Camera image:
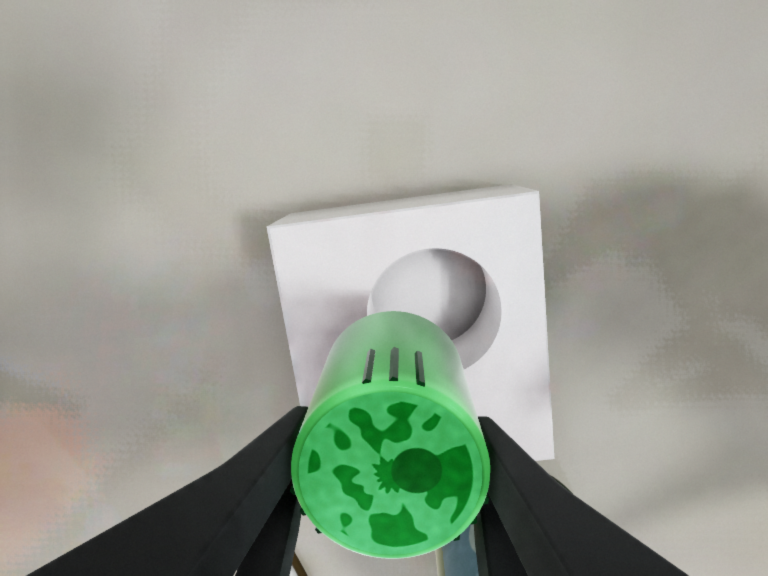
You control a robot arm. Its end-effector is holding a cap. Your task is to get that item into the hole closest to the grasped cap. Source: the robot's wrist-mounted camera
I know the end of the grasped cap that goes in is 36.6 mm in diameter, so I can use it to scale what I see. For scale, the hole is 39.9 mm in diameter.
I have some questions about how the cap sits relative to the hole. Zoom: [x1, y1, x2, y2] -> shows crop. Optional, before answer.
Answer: [210, 150, 620, 560]
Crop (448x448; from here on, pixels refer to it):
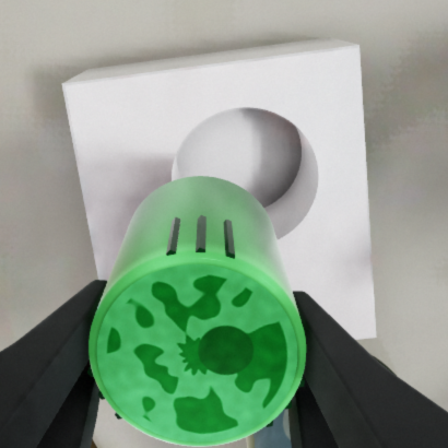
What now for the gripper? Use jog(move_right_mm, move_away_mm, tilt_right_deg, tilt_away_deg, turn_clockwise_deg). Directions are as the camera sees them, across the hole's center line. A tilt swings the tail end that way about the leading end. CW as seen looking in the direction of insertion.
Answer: jog(13.0, -9.9, 1, 1, 0)
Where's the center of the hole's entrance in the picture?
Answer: (244, 179)
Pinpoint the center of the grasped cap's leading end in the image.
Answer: (200, 247)
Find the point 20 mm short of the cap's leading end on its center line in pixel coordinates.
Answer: (199, 285)
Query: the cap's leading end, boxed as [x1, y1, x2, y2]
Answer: [126, 175, 276, 315]
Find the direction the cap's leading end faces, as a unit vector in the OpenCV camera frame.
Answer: [0.03, -0.24, 0.97]
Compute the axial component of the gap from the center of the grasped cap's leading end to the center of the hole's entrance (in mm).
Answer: 19.4
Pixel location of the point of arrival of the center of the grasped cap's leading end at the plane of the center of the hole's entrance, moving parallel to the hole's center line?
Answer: (201, 218)
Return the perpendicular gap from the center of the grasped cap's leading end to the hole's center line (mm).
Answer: 16.4
